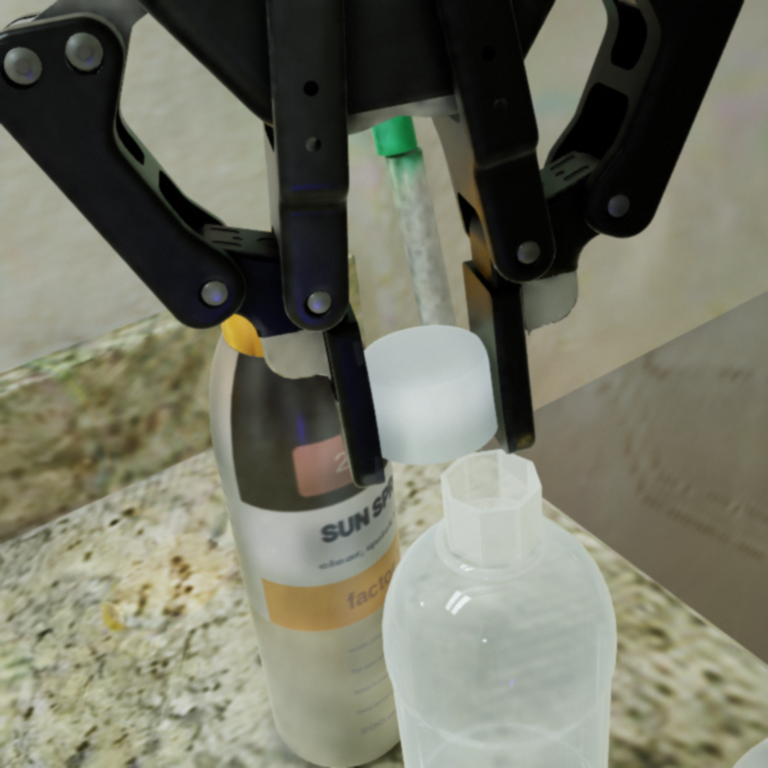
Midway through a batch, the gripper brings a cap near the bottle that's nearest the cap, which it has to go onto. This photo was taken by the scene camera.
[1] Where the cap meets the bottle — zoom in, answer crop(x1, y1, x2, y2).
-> crop(280, 300, 650, 670)
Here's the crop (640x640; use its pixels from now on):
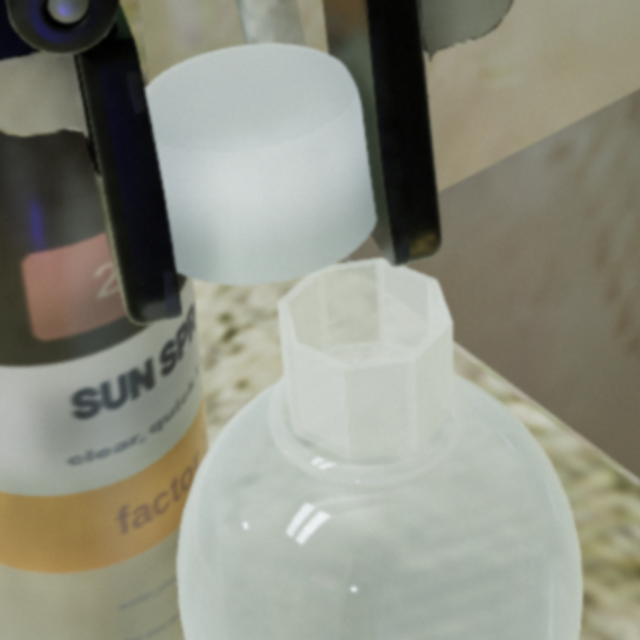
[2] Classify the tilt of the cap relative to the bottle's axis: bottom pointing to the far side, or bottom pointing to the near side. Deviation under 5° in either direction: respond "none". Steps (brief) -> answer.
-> If it were straight, the cap would be seen about 53° from end-on
It's seen about 60° from end-on
Its tail end leans 60 - 53 = 7° to the far side, so its bottom points to the near side
=> near side
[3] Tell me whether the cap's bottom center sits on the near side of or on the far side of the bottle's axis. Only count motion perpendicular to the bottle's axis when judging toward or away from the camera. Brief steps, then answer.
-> Bottom at (263, 223), bottle at (362, 311)
Gap along the axis ≈ 18.9 mm
Pushed straight on, it lands at (273, 337)
Its miss has a component of 19.3 px to the near side
Scale that way ≈ 4.87 px/mm
Offset = 19.3 / 4.87 = 4.0 mm
=> near side
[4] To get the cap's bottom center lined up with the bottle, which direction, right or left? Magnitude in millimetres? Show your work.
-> Bottom at (263, 223), bottle at (362, 311)
Gap along the axis ≈ 18.9 mm
Pushed straight on, it lands at (273, 337)
Its miss has a component of 90.6 px left
Scale that way ≈ 7.53 px/mm
Offset = 90.6 / 7.53 = 12.0 mm
=> right, 12.0 mm
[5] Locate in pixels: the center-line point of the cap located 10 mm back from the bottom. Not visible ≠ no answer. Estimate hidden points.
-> (253, 154)
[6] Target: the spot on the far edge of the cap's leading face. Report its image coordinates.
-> (262, 167)
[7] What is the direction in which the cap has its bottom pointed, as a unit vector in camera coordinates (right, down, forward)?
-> [0.15, 0.88, 0.46]
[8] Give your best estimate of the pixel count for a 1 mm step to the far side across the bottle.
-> 4.8
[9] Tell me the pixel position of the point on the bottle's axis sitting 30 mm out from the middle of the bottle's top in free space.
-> (352, 125)
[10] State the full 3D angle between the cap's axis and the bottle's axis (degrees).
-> 7°
